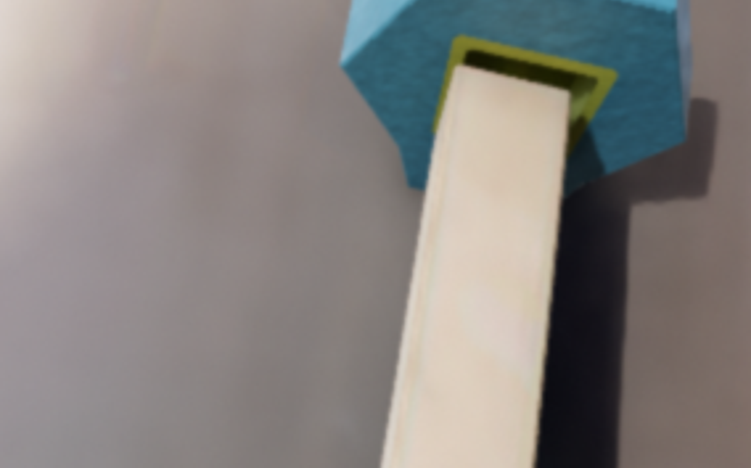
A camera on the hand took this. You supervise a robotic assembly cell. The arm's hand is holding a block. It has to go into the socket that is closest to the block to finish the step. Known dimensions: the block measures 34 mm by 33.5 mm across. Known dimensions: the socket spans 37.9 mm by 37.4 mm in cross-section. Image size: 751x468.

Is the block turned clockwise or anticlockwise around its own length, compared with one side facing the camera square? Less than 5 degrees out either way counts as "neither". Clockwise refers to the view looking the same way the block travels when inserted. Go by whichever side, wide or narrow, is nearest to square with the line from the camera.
clockwise
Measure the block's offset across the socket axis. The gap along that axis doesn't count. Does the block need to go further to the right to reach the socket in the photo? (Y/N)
Y
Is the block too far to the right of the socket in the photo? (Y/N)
N
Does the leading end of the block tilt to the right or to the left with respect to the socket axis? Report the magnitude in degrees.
1 degree left
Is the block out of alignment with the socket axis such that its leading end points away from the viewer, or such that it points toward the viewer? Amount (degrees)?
5 degrees away
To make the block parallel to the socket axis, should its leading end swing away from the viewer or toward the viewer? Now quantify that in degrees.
5 degrees toward
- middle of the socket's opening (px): (516, 105)
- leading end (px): (499, 117)
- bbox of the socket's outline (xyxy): [445, 47, 600, 153]
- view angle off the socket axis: 54 degrees
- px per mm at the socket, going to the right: 3.4
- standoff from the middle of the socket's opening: 4.5 mm
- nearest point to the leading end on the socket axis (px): (514, 119)
